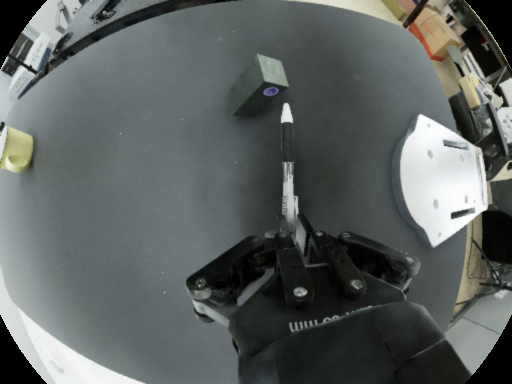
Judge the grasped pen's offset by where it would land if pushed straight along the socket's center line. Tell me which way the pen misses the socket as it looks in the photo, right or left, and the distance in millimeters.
Right, 10.6 millimeters
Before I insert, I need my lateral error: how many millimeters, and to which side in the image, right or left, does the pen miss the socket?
10.6 mm, right
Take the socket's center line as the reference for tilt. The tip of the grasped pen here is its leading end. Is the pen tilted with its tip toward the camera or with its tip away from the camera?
It's tilted 7° with its tip toward the camera.
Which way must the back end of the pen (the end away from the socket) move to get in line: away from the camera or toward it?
Toward it
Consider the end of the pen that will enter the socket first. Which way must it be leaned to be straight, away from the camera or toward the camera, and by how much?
Away from the camera, 7°
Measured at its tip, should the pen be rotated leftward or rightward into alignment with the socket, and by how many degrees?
Leftward, 11°
